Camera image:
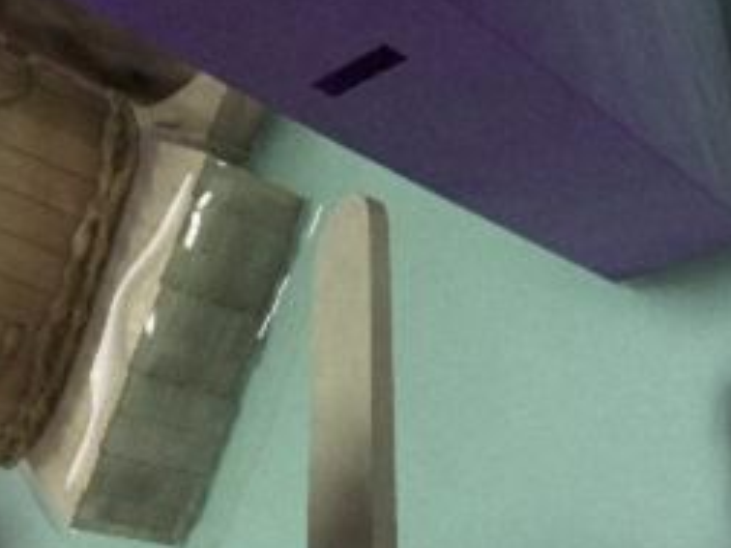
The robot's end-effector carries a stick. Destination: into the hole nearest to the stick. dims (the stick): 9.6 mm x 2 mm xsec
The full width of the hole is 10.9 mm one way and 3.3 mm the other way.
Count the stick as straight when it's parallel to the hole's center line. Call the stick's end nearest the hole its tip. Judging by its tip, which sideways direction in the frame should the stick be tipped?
Right
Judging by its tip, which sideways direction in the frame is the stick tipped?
Left
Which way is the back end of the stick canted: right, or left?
It's canted right.
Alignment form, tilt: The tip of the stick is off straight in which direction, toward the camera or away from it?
The tip is off straight by 9° away from the camera.
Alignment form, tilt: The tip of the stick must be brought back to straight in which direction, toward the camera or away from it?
The tip must be brought back 9° toward the camera.
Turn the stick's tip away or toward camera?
toward
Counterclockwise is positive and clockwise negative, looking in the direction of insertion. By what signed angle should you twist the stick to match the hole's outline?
-13°
